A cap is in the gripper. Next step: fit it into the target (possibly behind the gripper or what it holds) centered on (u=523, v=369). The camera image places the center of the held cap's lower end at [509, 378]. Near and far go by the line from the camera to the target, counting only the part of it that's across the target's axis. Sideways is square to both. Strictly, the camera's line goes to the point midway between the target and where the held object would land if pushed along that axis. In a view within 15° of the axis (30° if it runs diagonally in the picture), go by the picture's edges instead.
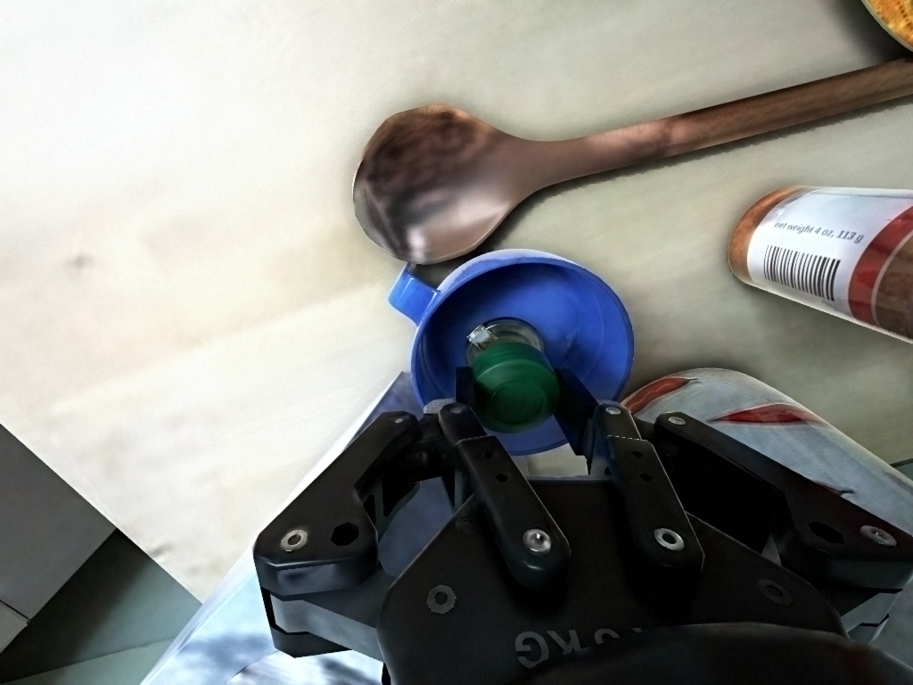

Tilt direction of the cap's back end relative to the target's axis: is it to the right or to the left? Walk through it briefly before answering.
Leading end at [509, 378]
10 mm back along its center line: [512, 391]
If it were straight, that would be at [512, 389]
The difference has a component of 1.0 px to the left
At about 2.22 px/mm, that's 1.0 / 2.22 = 0.5 mm
Its back end leans asin(0.5 / 10) = 3° that way, so its leading end points to the right
So: left
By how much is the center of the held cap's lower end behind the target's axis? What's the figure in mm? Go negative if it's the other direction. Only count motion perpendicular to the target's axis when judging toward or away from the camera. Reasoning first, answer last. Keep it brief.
Leading end at [509, 378], target at [523, 369]
Gap along the axis ≈ 2.8 mm
Pushed straight in, it lands at [508, 375]
Its miss has a component of 0.2 px away from the viewer
Scale that way ≈ 1.78 px/mm
Offset = 0.2 / 1.78 = 0.1 mm
So: 0.1
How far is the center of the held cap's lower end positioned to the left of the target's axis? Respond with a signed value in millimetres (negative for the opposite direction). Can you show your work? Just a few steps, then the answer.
Leading end at [509, 378], target at [523, 369]
Gap along the axis ≈ 2.8 mm
Pushed straight in, it lands at [508, 375]
Its miss has a component of 16.1 px to the left
Scale that way ≈ 2.08 px/mm
Offset = 16.1 / 2.08 = 7.7 mm
So: 7.7
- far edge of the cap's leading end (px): [521, 408]
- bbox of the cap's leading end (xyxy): [466, 341, 551, 411]
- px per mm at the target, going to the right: 2.1
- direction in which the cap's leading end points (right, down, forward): [-0.03, -0.49, 0.87]
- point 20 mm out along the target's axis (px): [532, 392]
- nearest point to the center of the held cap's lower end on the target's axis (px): [524, 372]
